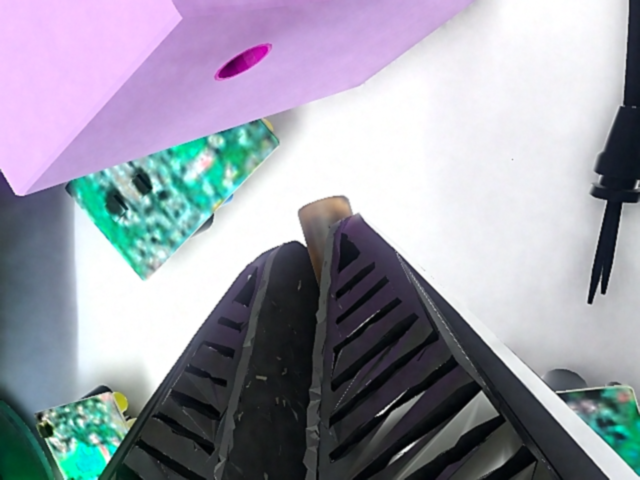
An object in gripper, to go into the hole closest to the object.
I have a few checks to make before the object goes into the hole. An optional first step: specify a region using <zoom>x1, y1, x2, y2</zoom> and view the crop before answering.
<zoom>140, 0, 440, 300</zoom>
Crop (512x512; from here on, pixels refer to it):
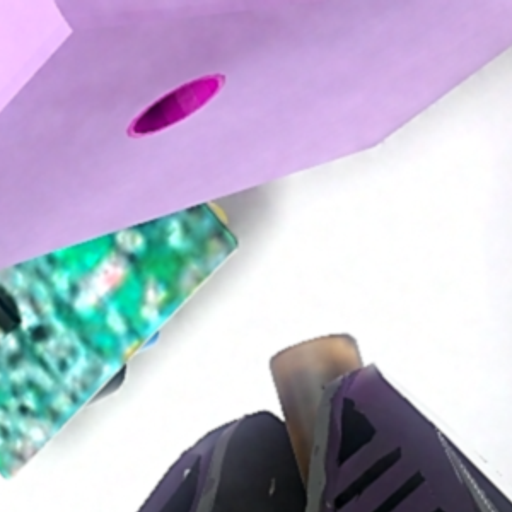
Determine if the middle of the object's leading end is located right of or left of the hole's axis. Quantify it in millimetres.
Left, 0.4 mm
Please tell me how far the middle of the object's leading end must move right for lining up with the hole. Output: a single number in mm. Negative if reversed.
0.4
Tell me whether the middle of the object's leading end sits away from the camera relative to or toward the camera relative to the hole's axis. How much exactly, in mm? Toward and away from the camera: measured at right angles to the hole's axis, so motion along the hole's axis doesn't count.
Toward, 2.3 mm
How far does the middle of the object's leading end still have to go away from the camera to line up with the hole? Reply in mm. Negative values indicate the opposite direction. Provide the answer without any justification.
2.3
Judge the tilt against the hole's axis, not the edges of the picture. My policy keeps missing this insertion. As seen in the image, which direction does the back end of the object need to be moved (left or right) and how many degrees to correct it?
Right, 13 degrees
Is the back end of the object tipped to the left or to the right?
left
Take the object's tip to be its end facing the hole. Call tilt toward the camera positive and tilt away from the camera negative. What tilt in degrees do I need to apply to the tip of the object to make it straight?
+12°
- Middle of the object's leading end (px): (311, 348)
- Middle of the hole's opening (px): (176, 106)
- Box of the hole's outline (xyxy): [133, 78, 218, 133]
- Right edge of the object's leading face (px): (354, 334)
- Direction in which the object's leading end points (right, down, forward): [-0.28, -0.95, 0.16]
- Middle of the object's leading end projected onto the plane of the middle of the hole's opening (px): (167, 101)
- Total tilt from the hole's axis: 17 degrees
